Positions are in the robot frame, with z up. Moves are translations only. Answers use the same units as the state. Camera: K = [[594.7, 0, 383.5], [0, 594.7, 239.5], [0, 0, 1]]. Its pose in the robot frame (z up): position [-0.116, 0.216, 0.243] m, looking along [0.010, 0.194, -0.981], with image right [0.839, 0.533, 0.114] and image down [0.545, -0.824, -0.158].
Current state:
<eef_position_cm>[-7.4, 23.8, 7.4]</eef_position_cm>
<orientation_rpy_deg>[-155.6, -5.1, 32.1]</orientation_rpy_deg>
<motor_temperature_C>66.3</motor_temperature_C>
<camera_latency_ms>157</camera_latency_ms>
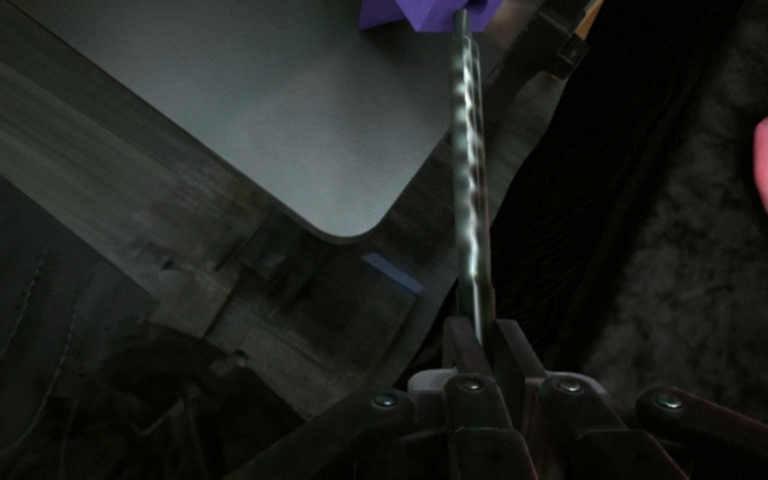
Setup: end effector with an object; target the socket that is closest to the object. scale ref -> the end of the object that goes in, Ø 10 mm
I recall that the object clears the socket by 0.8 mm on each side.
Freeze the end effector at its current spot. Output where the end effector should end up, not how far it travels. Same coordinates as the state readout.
[-7.4, 23.8, 7.4]
